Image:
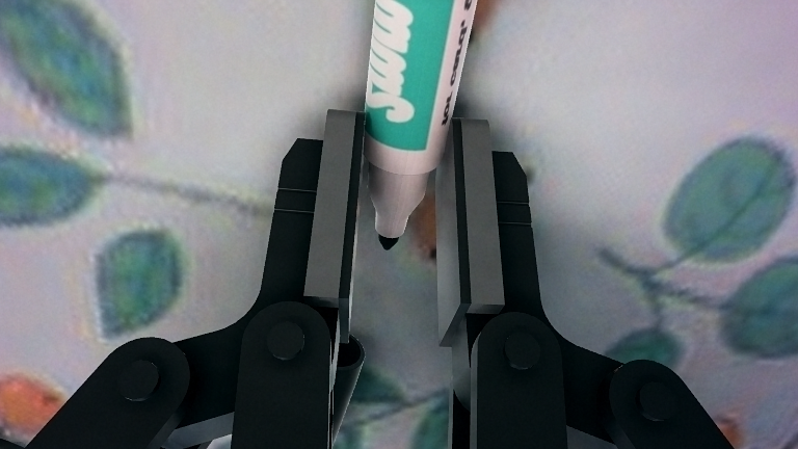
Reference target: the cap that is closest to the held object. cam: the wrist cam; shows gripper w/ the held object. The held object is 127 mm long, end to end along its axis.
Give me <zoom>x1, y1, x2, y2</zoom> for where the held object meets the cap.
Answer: <zoom>140, 60, 500, 420</zoom>
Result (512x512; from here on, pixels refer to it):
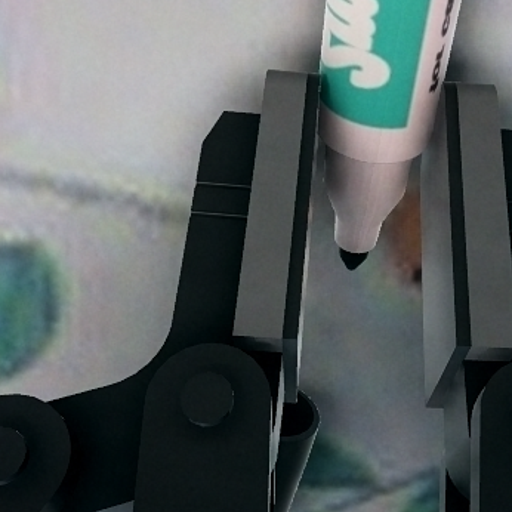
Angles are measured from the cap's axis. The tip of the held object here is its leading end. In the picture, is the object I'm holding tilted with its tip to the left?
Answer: No
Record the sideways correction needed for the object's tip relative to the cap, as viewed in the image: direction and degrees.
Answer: Left, 6.8°
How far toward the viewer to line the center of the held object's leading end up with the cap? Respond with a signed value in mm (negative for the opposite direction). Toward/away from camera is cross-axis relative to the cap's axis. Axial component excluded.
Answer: 2.9
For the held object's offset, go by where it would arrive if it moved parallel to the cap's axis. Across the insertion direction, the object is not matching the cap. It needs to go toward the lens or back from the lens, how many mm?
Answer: Toward the lens, 2.9 mm.
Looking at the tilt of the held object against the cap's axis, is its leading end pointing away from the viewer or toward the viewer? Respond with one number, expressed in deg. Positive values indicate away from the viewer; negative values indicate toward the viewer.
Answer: 15.3
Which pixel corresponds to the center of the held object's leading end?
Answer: (351, 266)
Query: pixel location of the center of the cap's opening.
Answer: (277, 409)
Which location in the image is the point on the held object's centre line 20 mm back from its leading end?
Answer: (367, 166)
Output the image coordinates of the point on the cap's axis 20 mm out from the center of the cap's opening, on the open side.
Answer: (306, 315)
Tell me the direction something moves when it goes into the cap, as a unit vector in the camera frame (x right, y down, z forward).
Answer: [-0.28, 0.85, 0.44]
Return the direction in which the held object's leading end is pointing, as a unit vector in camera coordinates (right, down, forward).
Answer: [-0.13, 0.74, 0.66]
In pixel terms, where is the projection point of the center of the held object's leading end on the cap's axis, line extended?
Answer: (321, 266)
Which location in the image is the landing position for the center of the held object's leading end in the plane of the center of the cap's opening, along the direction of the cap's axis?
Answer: (305, 407)
